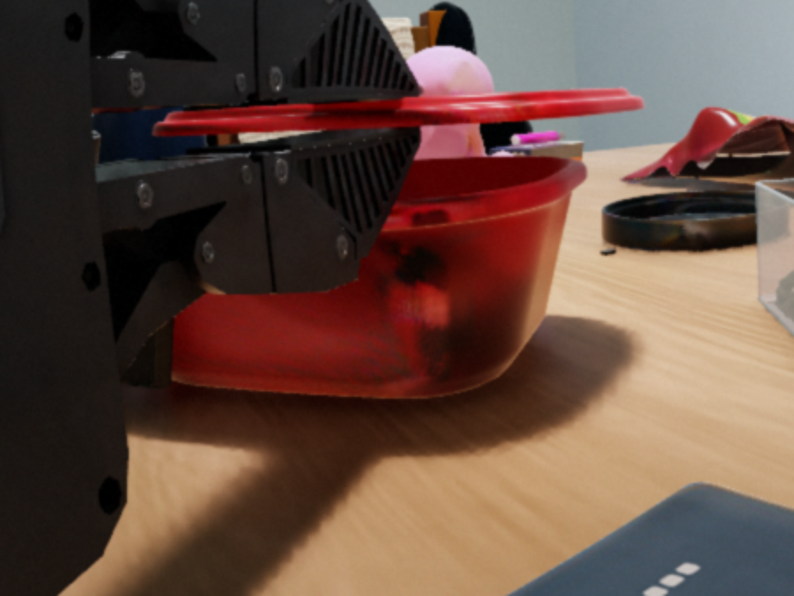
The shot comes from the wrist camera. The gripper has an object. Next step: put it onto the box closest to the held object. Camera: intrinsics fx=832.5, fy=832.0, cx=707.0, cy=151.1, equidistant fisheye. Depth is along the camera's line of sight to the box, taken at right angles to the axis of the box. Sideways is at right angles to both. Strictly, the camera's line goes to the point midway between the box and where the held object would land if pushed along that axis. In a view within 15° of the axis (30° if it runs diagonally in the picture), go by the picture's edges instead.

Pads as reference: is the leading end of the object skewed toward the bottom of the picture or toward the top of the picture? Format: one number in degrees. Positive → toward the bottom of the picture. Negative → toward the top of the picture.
90
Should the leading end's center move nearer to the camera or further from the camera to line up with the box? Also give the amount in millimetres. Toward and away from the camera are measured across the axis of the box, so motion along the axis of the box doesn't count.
Can't tell exactly from this view: somewhere between 9.0 mm nearer and 14.0 mm further. A closer look or another angle would help.
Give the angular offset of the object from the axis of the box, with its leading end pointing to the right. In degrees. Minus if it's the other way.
-1
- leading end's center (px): (391, 120)
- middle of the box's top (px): (324, 179)
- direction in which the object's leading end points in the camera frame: [0.03, 1.00, 0.08]
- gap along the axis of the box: 16.7 mm
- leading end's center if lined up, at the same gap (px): (319, 125)
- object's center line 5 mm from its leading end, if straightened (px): (390, 104)
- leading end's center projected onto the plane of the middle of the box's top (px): (395, 173)
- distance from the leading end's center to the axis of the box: 23.1 mm
